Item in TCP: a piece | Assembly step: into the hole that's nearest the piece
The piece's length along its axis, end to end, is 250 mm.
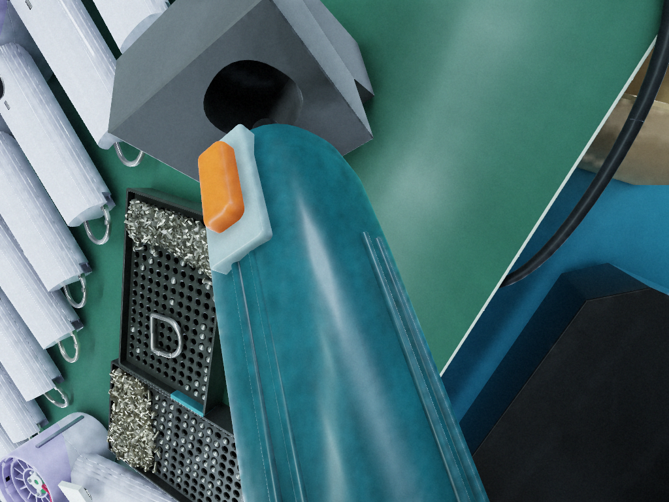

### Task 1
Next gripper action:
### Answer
Tilt the piece's rear end 3.9° left and 6.1° to the far side, pivoting on its leading end. Shift the piece 2.4 mm left and 6.9 mm to the near side. Then slide it straight in.
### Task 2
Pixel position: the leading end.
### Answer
[266, 130]
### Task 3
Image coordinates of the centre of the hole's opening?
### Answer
[254, 106]
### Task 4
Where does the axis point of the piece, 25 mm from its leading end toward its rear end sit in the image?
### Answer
[281, 187]
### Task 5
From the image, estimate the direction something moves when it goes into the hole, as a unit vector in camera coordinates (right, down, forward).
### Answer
[-0.20, -0.88, 0.43]
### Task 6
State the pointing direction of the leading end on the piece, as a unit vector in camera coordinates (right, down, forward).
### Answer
[-0.27, -0.82, 0.51]
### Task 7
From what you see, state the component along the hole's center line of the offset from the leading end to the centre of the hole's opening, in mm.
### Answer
2.6
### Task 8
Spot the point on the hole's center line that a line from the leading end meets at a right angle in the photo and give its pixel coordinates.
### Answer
[255, 112]
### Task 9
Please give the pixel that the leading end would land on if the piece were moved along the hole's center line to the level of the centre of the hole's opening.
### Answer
[265, 124]
